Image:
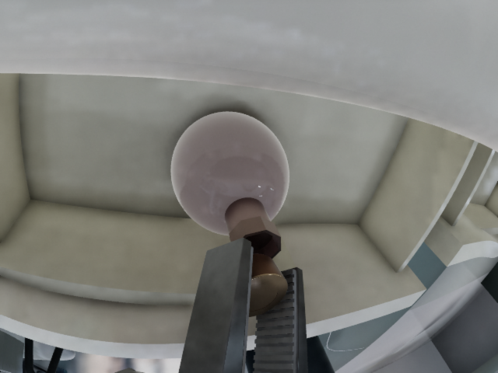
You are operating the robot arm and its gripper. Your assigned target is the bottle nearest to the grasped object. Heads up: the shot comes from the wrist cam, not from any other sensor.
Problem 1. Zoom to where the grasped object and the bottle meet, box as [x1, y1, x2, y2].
[170, 210, 300, 340]
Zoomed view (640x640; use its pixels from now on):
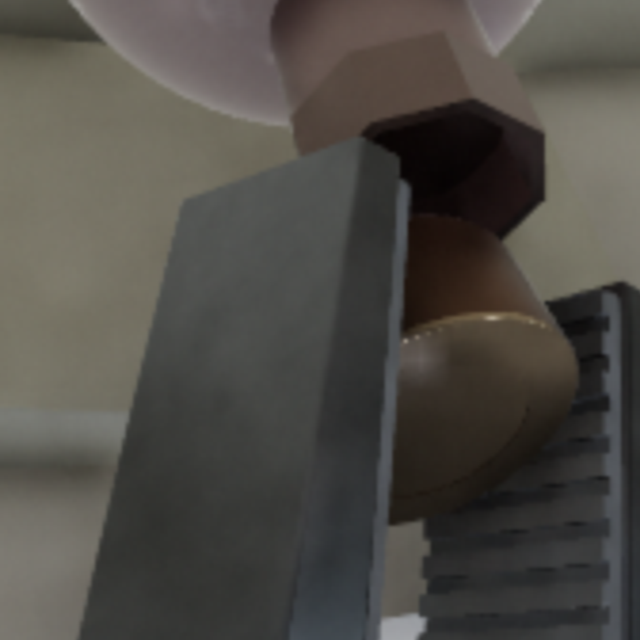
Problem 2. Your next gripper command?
Swing the grasped object's back end 8° left and 3° farther from the camera, pivoting on its leading end. Shift the grasped object 9 mm right and 11 mm closer to the camera. Then slide it straight on.
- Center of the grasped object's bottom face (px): [379, 325]
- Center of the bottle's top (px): [431, 195]
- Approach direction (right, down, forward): [-0.23, -0.51, 0.83]
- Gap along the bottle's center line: 4 mm
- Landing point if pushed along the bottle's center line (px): [370, 293]
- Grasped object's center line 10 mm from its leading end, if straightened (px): [404, 407]
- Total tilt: 8°
